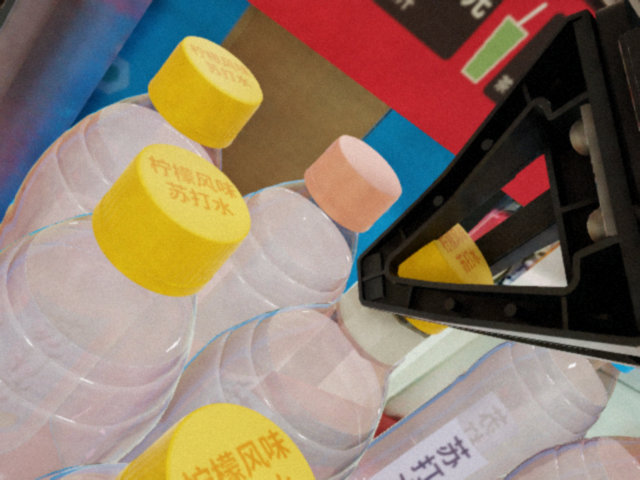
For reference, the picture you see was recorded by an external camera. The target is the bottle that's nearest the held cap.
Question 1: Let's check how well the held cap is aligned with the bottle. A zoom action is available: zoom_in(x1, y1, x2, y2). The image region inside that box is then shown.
zoom_in(330, 220, 520, 410)
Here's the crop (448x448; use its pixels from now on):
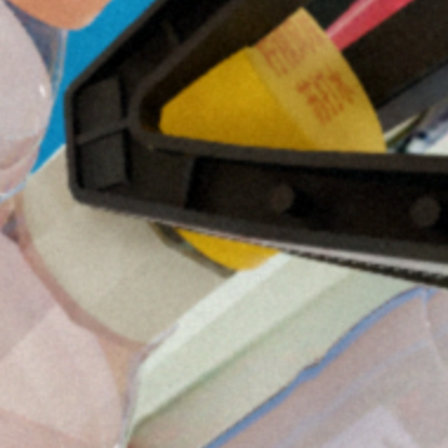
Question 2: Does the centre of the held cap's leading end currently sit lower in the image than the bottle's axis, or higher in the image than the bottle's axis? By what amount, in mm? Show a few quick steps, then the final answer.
Leading end at (185, 156), bottle at (177, 188)
Gap along the axis ≈ 2.3 mm
Pushed straight on, it lands at (171, 167)
Its miss has a component of 19.9 px toward the top of the picture
Scale that way ≈ 8.43 px/mm
Offset = 19.9 / 8.43 = 2.4 mm
Answer: Higher, 2.4 mm
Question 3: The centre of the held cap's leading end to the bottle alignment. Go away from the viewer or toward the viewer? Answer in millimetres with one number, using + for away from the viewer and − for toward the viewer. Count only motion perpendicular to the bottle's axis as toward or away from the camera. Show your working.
Leading end at (185, 156), bottle at (177, 188)
Gap along the axis ≈ 2.3 mm
Pushed straight on, it lands at (171, 167)
Its miss has a component of 9.1 px away from the viewer
Scale that way ≈ 3.49 px/mm
Offset = 9.1 / 3.49 = 2.6 mm
Answer: -2.6
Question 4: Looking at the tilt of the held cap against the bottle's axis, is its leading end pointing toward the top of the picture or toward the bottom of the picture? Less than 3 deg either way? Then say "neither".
Up
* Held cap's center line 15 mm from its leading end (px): (283, 88)
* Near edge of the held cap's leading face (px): (143, 191)
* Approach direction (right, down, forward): [-0.63, 0.63, 0.45]
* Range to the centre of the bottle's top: 18.8 cm
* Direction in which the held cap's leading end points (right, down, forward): [-0.70, 0.56, 0.44]
